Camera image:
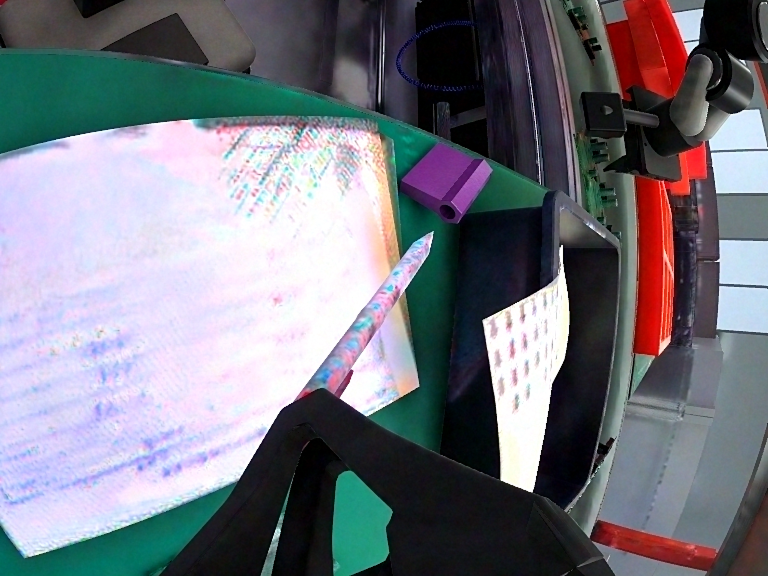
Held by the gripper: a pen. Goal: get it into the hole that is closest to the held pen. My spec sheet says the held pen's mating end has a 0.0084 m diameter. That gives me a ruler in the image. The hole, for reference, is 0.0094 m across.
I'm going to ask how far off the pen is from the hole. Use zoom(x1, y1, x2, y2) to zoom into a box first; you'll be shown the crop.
zoom(370, 160, 510, 300)
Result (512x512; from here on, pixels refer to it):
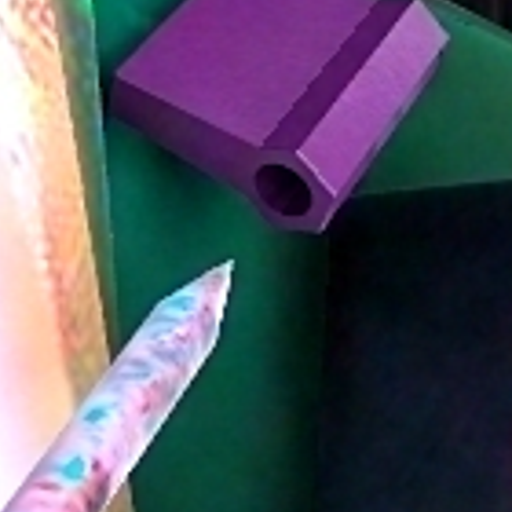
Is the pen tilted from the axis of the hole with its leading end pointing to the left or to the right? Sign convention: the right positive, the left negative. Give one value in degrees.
-1
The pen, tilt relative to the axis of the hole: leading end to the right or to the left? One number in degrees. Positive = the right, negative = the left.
-1
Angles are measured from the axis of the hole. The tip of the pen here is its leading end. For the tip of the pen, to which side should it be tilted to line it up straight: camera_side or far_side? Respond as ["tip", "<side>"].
["tip", "camera_side"]
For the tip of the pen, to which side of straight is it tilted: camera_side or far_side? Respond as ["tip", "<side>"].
["tip", "far_side"]
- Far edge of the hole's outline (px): (270, 207)
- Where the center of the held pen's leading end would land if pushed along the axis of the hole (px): (304, 165)
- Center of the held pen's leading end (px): (230, 262)
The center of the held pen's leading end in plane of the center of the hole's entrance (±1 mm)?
No
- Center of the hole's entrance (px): (283, 190)
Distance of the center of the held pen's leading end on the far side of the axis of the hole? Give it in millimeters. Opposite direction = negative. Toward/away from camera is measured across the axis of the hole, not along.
-7
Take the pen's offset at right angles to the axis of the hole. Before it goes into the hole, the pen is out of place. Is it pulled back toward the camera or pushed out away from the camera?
Pulled back
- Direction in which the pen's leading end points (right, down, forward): [0.44, -0.59, 0.67]
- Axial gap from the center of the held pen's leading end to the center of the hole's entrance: 22 mm
